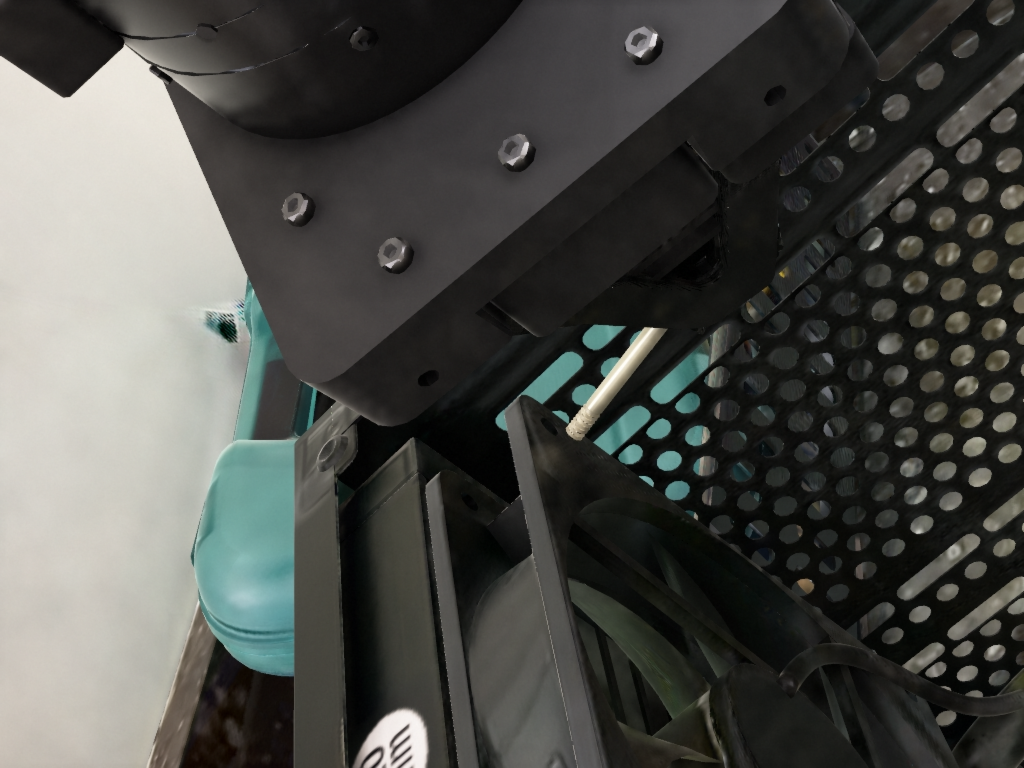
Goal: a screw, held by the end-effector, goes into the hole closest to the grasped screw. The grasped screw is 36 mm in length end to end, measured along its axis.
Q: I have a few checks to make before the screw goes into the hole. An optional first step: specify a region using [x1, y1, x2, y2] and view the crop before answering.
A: [510, 300, 710, 500]
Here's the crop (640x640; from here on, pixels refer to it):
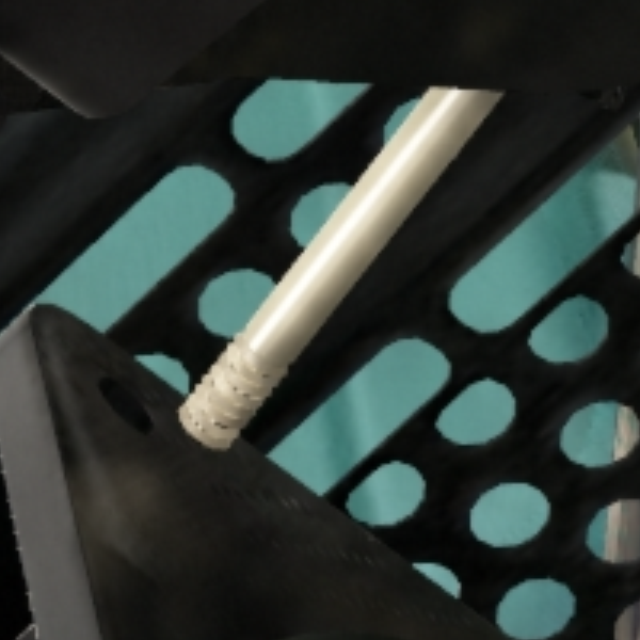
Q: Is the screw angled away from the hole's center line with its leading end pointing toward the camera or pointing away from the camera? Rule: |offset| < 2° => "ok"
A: Away
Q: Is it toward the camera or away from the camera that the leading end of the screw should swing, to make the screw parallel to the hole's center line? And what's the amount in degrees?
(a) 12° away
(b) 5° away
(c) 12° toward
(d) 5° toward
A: c
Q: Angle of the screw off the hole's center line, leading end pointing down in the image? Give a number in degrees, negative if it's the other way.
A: 9
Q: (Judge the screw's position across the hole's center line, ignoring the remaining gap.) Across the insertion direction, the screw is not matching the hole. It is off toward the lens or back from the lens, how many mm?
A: Toward the lens, 2.0 mm.
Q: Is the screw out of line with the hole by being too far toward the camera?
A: Yes
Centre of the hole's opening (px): (125, 405)
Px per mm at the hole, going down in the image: 18.1
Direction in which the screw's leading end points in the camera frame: [-0.52, 0.71, 0.48]
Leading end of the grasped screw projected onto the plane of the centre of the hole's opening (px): (164, 465)
